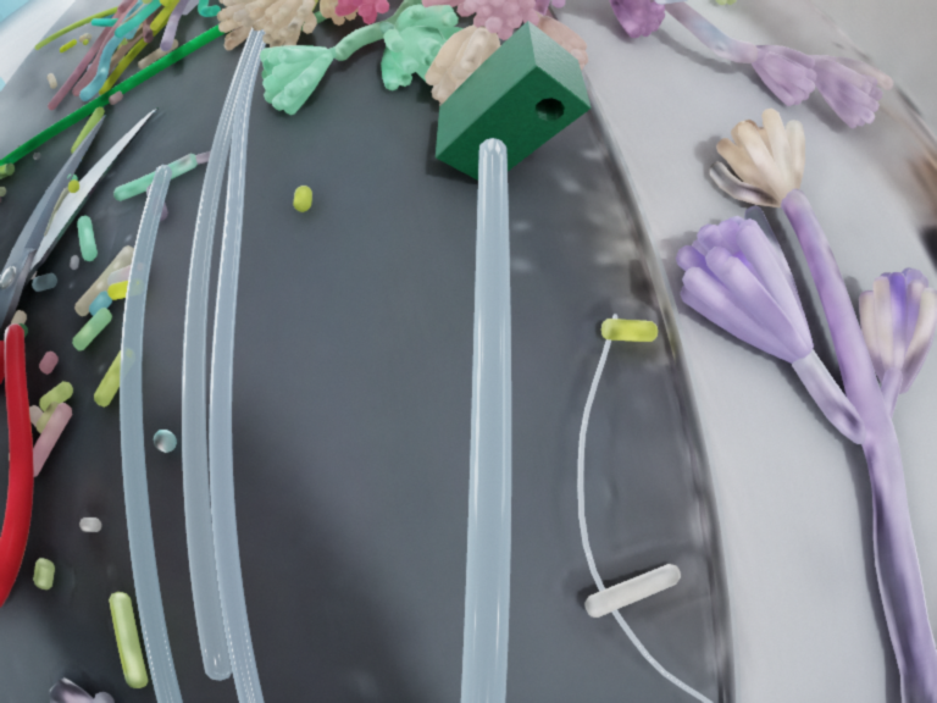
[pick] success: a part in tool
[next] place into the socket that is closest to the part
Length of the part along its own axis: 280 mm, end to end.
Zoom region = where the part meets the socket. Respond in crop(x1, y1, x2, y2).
crop(310, 30, 560, 280)
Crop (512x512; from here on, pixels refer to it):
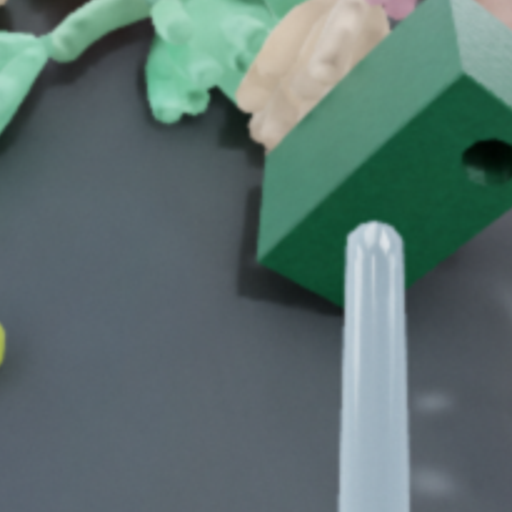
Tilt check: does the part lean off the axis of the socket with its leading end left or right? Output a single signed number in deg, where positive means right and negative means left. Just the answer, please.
0
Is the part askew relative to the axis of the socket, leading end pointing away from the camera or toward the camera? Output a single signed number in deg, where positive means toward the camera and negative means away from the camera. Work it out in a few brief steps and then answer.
Leading end at (374, 233)
30 mm back along its center line: (374, 414)
If it were straight, that would be at (379, 426)
The difference has a component of 12.1 px toward the camera
At about 5.83 px/mm, that's 12.1 / 5.83 = 2.1 mm
Its tail end leans asin(2.1 / 30) = 4° that way, so its leading end points away from the camera
=> -4
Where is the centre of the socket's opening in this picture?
(490, 162)
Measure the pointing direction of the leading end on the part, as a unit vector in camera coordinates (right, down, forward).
[0.03, -0.89, 0.45]
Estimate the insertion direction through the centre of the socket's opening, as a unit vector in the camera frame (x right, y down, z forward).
[0.01, -0.92, 0.39]
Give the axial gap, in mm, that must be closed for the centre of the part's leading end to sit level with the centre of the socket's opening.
13.1 mm
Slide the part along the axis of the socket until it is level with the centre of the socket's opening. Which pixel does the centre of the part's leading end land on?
(372, 168)
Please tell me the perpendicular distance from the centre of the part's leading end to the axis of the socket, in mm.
15.5 mm
